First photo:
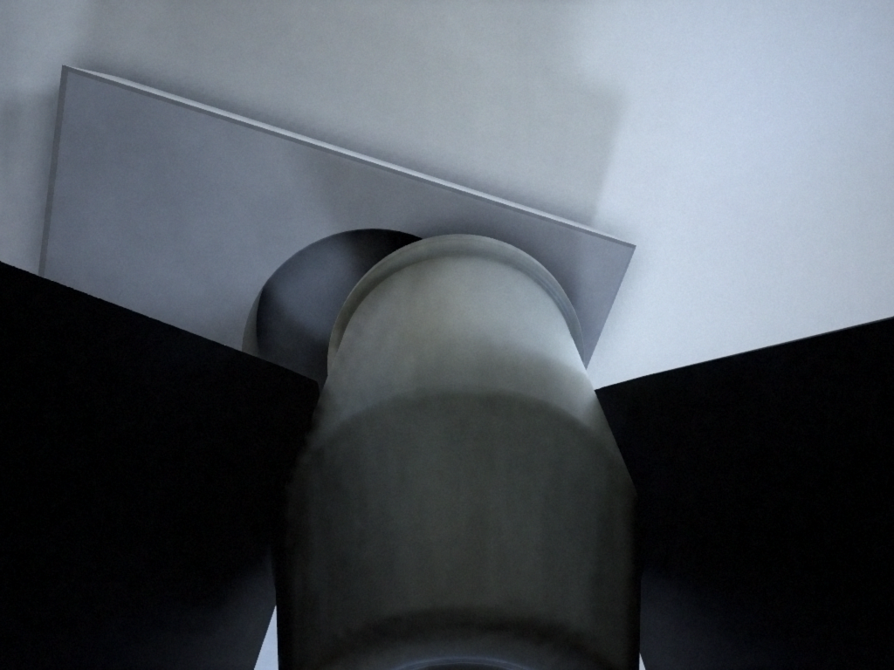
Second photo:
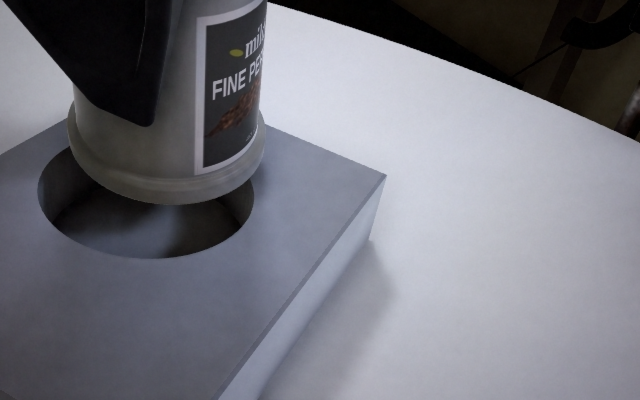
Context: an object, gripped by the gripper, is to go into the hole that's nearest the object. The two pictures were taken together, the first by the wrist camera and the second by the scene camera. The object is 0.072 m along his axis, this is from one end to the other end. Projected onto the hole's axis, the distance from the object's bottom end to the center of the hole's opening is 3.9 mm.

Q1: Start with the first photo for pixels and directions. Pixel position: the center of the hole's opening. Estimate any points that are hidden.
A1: (372, 358)

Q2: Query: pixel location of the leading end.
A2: (455, 359)

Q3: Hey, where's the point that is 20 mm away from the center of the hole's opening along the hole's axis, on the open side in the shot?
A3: (376, 406)

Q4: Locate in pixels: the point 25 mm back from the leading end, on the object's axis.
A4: (458, 427)

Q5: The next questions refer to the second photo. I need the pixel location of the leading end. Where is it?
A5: (169, 138)

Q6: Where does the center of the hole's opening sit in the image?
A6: (149, 186)

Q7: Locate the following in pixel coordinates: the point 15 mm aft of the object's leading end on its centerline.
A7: (169, 89)

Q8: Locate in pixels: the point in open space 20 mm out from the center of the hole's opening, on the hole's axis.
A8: (149, 112)

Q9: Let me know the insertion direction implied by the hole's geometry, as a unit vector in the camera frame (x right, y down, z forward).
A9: [-0.17, 0.77, 0.61]

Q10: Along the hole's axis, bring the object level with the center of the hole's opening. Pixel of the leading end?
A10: (169, 151)

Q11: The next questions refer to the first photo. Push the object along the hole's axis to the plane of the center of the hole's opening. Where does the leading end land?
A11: (451, 351)

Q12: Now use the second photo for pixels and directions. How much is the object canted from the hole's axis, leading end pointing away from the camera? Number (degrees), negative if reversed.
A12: +8
